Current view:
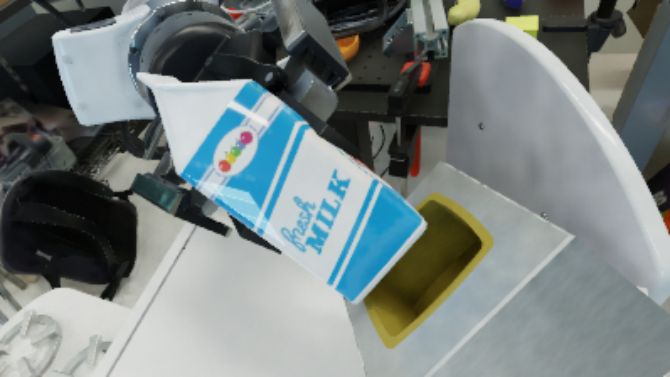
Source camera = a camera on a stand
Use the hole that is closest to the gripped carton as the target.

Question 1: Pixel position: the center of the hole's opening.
(413, 261)
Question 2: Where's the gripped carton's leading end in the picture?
(380, 246)
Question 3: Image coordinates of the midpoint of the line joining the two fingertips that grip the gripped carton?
(305, 195)
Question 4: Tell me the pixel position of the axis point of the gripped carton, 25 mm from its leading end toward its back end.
(330, 207)
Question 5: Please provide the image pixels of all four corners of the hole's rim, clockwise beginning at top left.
(432, 194), (492, 242), (389, 346), (359, 273)
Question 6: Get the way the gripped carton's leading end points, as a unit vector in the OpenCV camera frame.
[0.79, 0.60, 0.07]
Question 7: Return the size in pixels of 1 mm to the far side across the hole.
1.7
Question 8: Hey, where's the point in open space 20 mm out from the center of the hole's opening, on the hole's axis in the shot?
(368, 227)
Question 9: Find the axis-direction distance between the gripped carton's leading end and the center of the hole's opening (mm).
2
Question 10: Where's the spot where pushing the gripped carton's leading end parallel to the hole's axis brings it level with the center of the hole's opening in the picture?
(385, 250)
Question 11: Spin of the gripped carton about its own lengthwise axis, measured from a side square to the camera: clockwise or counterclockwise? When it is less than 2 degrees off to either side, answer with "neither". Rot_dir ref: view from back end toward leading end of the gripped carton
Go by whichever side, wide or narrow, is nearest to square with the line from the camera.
Clockwise
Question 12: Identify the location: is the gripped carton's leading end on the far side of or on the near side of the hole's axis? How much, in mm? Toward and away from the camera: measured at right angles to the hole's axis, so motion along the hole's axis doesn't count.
20 mm to the far side
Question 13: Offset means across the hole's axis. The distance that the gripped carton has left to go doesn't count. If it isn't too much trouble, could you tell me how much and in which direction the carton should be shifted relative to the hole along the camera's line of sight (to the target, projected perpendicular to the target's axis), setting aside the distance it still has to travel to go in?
20 mm toward the camera
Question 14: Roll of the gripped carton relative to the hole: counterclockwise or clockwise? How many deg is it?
2 degrees counterclockwise
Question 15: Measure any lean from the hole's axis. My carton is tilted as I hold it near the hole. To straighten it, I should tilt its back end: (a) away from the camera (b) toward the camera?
b
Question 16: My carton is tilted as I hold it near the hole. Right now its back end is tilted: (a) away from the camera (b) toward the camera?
a
